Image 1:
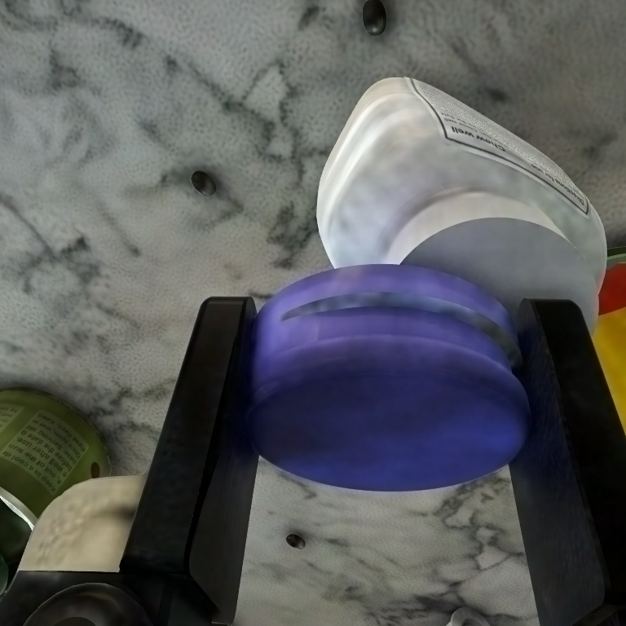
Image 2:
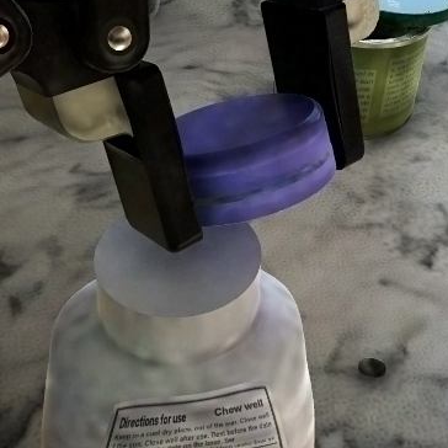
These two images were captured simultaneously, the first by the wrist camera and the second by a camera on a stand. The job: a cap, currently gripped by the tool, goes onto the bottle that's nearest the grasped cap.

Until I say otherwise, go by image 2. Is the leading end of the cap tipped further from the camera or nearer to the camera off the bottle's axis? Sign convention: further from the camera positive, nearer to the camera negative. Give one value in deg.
-21
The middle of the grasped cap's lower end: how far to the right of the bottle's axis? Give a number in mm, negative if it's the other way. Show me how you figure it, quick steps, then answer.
Leading end at [248, 184], bottle at [179, 253]
Gap along the axis ≈ 11.6 mm
Pushed straight on, it lands at [246, 221]
Its miss has a component of 65.6 px to the right
Scale that way ≈ 4.57 px/mm
Offset = 65.6 / 4.57 = 14.4 mm
=> 14.4
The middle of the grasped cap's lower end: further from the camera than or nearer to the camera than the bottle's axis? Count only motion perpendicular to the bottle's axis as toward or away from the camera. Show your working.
Image 2: leading end at [248, 184], bottle at [179, 253]
Image 1: leading end at [380, 350], bottle at [486, 320]
Let g be the gap along the axis, d the offset away from image 2's camera, and s the offset to the right in image 2
s ≈ 14.4 mm
In image 2 it looks 14.3 mm out along the axis: 0.68 g + 0.73 d - 0.04 s = 14.3
In image 1 it looks -15.9 mm across the axis (right is positive): -0.84 d - 0.55 s = -15.9
Solving: g = 11.7 mm, d = 9.5 mm
=> further
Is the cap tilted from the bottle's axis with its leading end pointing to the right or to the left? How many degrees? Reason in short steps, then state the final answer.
Leading end at [248, 184]
10 mm back along its center line: [237, 143]
If it were straight, that would be at [250, 150]
The difference has a component of 13.0 px to the left
At about 4.72 px/mm, that's 13.0 / 4.72 = 2.8 mm
Its back end leans asin(2.8 / 10) = 16° that way, so its leading end points to the right
=> 16° right
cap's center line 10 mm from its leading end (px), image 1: [381, 410]
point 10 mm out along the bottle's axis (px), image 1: [497, 351]
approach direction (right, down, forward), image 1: [0.13, -0.45, 0.88]
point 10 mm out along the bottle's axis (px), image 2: [179, 220]
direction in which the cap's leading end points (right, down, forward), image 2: [0.17, 0.91, 0.37]
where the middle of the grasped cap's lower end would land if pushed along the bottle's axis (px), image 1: [381, 316]
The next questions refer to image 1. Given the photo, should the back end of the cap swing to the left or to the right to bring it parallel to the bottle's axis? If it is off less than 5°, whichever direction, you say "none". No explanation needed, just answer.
none
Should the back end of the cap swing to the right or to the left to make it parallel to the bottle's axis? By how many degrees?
3° right
